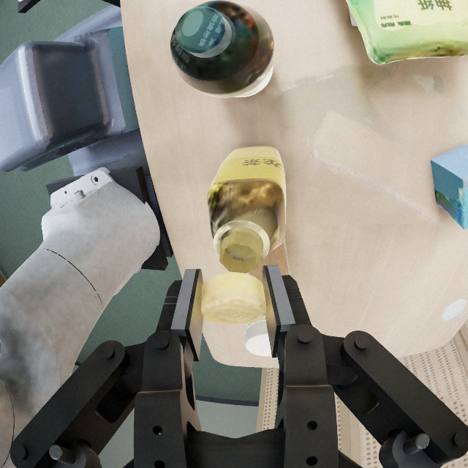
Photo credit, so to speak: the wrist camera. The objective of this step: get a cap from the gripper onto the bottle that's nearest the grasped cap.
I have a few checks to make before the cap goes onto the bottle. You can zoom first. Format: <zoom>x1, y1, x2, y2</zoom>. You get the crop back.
<zoom>140, 190, 300, 350</zoom>
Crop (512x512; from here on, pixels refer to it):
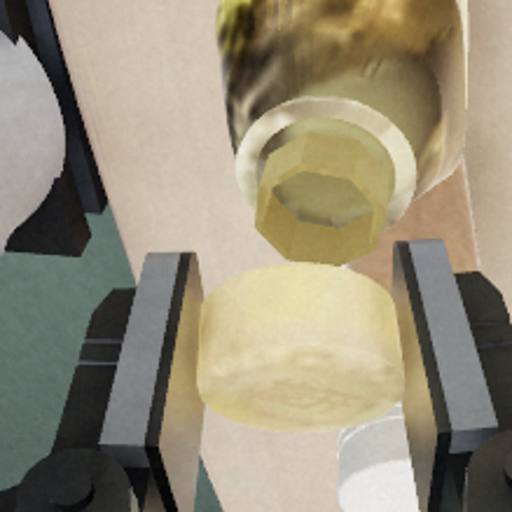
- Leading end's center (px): (297, 314)
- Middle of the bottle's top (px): (318, 219)
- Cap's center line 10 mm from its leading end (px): (298, 372)
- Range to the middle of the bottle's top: 13.7 cm
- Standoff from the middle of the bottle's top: 26.9 mm
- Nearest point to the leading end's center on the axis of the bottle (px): (297, 328)
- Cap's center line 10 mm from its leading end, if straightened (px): (287, 364)
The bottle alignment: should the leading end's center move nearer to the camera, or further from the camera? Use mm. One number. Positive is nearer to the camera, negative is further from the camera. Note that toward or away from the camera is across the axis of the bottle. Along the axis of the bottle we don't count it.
-3.3
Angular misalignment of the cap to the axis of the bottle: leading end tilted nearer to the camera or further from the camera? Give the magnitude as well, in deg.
11° nearer
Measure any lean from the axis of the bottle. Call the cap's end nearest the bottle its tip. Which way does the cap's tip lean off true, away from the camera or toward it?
Toward
